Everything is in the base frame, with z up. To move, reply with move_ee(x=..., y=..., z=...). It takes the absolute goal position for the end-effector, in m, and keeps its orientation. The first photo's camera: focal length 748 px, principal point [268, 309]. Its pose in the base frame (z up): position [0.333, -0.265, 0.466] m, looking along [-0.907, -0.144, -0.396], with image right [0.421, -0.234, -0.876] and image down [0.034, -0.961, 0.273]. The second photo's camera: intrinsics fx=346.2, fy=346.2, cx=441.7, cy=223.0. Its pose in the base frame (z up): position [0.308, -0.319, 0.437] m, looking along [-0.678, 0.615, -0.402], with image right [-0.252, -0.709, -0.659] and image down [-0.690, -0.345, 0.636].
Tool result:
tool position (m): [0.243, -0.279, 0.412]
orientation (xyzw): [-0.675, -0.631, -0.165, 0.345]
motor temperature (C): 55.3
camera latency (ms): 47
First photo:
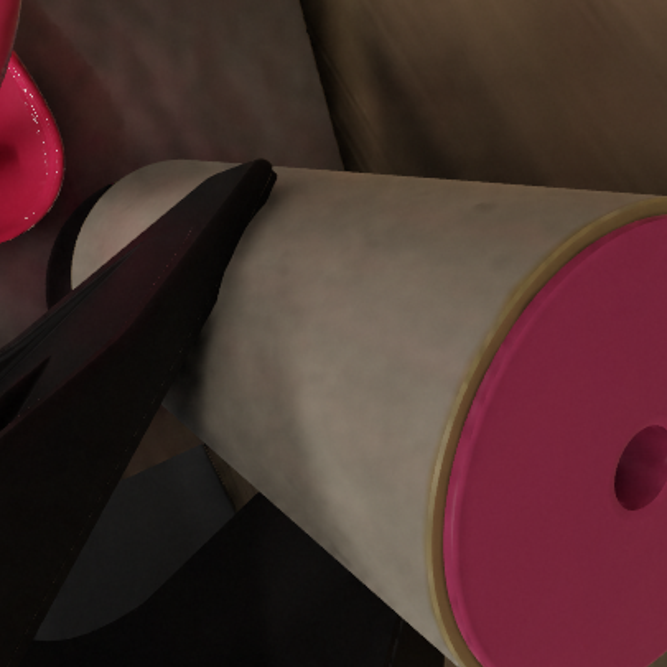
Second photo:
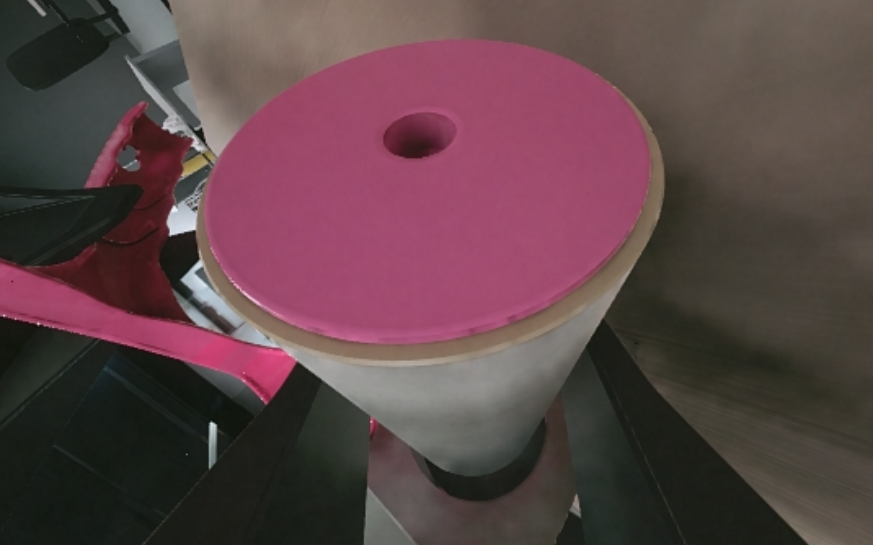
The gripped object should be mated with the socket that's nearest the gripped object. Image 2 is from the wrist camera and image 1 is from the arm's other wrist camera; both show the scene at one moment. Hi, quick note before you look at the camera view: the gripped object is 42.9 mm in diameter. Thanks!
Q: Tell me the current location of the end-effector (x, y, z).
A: [0.243, -0.279, 0.412]
